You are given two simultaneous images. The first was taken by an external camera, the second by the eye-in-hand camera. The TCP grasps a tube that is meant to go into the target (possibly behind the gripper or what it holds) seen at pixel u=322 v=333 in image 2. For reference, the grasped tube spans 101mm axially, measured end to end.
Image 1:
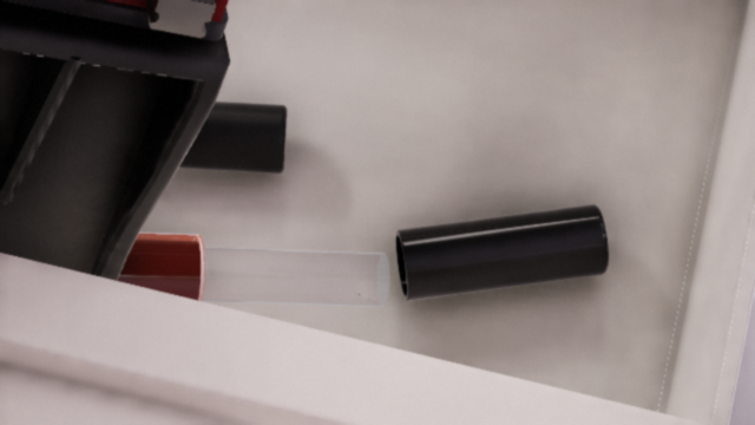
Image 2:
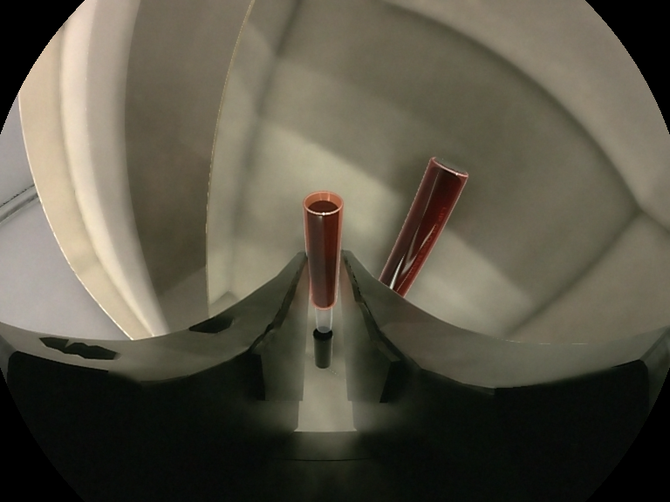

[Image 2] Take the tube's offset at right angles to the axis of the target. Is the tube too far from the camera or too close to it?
Too far from the camera, by 4 mm.
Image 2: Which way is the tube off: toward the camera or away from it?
Away from the camera, 4 mm.
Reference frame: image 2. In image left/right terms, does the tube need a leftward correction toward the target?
Yes
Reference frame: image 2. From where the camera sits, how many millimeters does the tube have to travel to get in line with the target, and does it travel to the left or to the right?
1 mm, to the left
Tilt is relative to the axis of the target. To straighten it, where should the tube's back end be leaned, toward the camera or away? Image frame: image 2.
It should be leaned away from the camera.
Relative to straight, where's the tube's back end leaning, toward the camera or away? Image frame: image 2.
It's leaning toward the camera.
